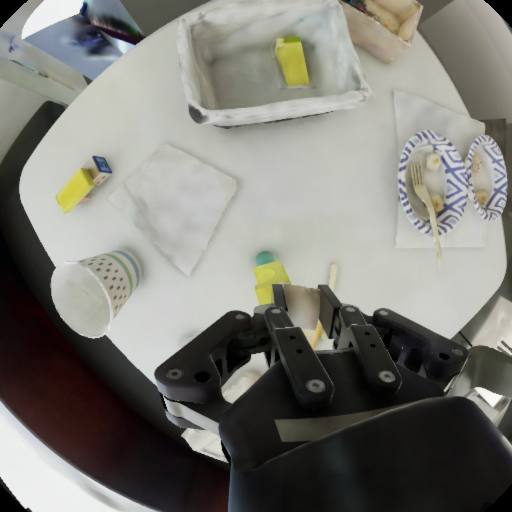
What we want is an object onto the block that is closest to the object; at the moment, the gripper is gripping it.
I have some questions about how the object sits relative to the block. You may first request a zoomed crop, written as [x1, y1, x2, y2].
[240, 240, 350, 350]
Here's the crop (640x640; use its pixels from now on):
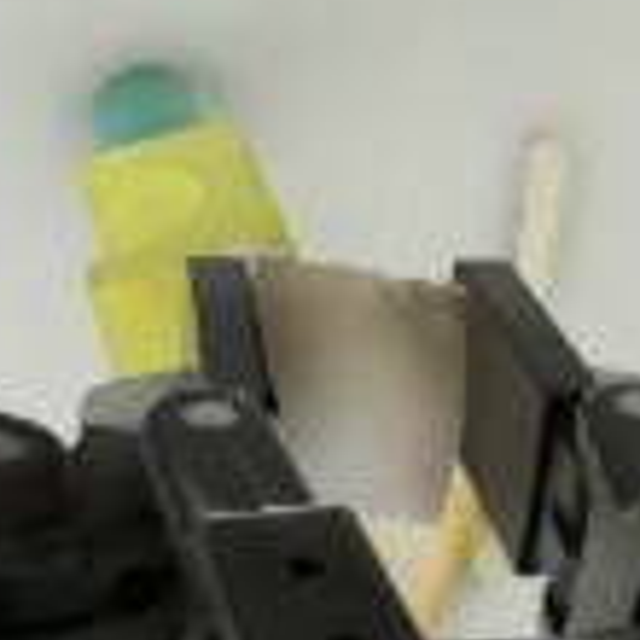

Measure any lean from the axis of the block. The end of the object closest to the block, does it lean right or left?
It leans left.

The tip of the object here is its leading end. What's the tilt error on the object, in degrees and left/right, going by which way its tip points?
5.6° left

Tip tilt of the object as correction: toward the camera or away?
As correction, the tip should be tilted 18.2° toward the camera.

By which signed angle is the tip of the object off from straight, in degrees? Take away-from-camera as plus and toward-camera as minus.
+18.2°

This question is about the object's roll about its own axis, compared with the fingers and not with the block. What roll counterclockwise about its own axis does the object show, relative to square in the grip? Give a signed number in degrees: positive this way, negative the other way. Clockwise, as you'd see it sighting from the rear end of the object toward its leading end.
-10.0

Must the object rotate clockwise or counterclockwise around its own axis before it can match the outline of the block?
Counterclockwise

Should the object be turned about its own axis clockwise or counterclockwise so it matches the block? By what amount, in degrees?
27.2° counterclockwise

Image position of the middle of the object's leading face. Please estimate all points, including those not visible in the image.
(310, 364)

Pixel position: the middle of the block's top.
(214, 355)

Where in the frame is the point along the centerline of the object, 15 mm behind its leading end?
(331, 378)

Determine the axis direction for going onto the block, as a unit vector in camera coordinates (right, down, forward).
[-0.03, -0.25, 0.97]

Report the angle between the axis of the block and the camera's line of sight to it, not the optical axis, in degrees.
26.6

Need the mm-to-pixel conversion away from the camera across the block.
6.3

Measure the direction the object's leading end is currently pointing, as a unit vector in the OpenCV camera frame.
[-0.02, 0.07, 1.00]

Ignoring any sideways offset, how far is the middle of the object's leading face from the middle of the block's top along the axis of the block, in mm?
8.1 mm

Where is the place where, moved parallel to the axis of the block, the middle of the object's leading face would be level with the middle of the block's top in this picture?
(300, 338)
